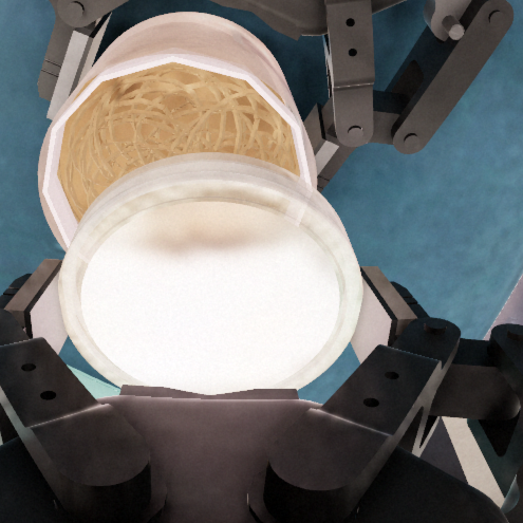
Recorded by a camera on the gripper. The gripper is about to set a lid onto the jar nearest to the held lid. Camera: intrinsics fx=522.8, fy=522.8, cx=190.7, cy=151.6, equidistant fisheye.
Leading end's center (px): (210, 283)
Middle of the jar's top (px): (171, 192)
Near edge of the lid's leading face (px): (216, 152)
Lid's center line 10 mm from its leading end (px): (210, 305)
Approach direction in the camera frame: [0.01, -0.40, 0.92]
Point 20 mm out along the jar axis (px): (168, 230)
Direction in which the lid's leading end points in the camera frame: [0.04, -0.40, 0.92]
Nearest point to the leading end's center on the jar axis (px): (170, 203)
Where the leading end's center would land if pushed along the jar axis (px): (210, 271)
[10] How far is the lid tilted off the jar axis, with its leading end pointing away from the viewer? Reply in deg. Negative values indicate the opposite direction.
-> 0
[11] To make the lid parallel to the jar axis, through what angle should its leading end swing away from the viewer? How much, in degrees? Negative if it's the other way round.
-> 0
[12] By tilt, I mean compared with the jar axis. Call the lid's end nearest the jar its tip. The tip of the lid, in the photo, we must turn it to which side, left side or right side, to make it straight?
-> left
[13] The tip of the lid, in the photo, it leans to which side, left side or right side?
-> right
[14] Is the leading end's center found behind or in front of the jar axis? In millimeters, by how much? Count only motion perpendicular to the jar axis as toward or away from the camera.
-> 27 mm behind
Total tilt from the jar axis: 2°
